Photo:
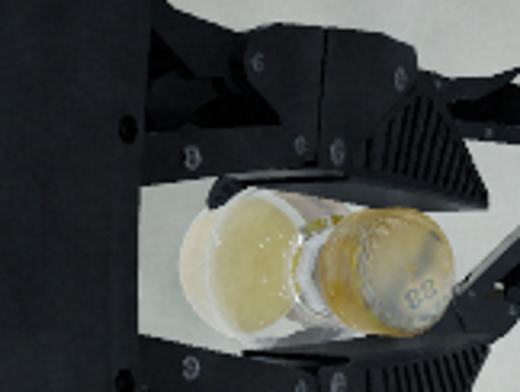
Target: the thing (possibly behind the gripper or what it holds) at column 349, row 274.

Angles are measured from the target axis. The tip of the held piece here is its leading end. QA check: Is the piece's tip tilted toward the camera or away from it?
The tip is tilted 15° toward the camera.
